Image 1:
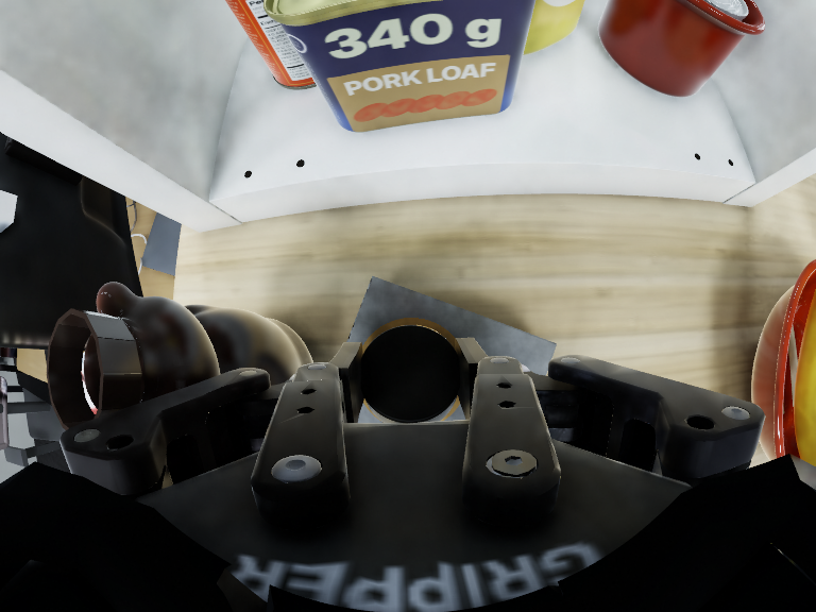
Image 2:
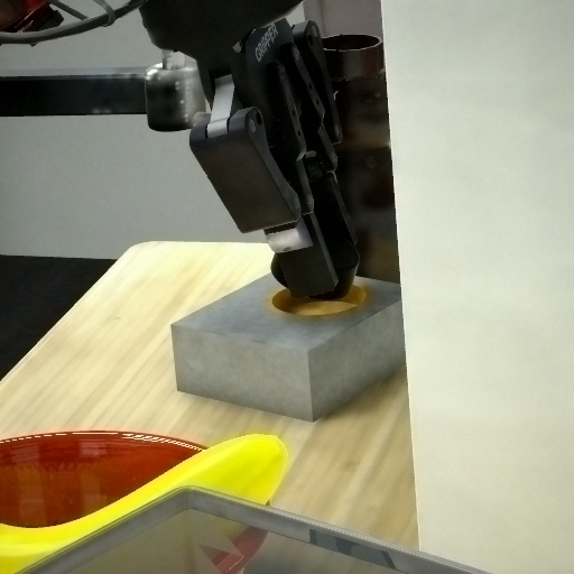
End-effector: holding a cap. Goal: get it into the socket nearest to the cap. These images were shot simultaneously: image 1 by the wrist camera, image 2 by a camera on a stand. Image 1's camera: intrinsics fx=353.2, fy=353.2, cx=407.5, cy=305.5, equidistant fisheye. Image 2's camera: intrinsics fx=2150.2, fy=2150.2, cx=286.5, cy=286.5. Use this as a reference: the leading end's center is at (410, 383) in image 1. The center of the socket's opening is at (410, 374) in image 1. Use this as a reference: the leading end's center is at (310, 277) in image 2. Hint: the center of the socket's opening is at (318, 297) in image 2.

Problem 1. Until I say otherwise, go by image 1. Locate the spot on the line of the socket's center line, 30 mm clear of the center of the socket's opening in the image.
(402, 380)
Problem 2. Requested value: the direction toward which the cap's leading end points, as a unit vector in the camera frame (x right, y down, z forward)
[0.03, 0.48, 0.88]
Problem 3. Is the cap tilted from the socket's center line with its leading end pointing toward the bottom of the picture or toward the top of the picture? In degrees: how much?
22 degrees down
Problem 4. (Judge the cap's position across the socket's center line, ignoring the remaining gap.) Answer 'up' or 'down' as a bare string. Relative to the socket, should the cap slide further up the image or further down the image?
up
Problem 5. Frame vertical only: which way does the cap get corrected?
Toward the top
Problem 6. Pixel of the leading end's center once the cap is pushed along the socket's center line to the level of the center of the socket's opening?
(413, 381)
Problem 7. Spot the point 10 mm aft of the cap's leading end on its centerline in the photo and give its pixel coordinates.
(410, 376)
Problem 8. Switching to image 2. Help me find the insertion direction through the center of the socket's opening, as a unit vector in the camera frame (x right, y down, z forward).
[0.07, 0.94, 0.34]
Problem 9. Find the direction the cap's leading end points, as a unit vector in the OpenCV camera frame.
[-0.26, 0.83, 0.49]
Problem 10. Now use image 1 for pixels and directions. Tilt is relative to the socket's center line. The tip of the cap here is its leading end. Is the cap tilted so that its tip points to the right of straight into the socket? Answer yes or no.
no
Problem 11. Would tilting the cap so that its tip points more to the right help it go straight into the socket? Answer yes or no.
yes
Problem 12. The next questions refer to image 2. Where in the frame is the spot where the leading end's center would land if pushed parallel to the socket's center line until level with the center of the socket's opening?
(312, 298)
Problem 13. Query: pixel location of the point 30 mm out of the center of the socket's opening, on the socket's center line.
(314, 237)
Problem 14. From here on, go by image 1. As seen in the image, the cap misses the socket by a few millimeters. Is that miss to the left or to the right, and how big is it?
To the right, 0.9 mm
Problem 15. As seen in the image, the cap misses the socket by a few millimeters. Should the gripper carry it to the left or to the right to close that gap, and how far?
To the left, 0.9 mm
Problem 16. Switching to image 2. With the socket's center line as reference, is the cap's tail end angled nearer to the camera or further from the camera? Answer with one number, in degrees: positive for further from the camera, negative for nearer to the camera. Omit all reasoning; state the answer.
-11
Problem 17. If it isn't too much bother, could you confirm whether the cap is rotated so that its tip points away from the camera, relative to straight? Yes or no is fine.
Yes
